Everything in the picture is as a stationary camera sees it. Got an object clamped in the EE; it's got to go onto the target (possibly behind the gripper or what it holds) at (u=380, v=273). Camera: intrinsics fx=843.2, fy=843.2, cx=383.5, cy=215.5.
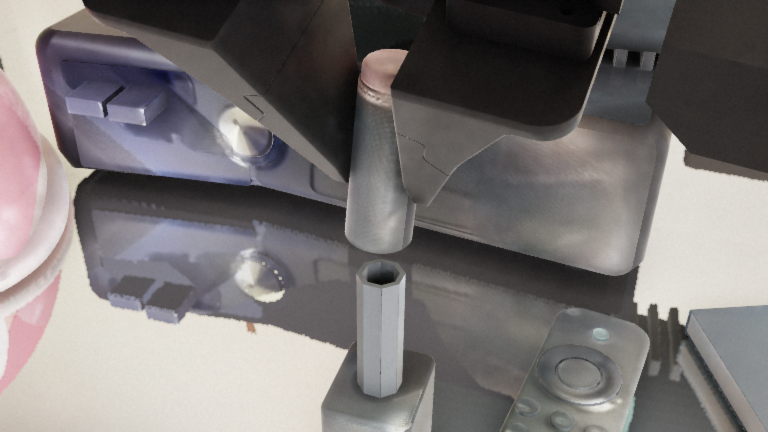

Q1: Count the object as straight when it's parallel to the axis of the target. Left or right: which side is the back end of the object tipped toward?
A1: Right
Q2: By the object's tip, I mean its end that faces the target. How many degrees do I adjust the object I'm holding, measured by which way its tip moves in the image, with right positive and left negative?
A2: 4°
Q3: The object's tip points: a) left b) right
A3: a
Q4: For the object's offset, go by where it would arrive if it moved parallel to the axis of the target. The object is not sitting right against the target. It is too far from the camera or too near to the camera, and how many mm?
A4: Too near to the camera, by 1.8 mm.
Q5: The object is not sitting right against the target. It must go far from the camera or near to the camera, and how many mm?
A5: Far from the camera, by 1.8 mm.
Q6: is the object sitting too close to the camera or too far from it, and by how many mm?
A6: too close to the camera, 1.8 mm
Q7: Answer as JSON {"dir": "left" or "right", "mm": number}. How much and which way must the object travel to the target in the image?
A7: {"dir": "right", "mm": 0.7}
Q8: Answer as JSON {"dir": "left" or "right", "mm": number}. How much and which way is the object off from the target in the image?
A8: {"dir": "left", "mm": 0.7}
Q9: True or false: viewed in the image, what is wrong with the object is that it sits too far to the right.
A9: False
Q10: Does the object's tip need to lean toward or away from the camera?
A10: It needs to lean toward the camera.
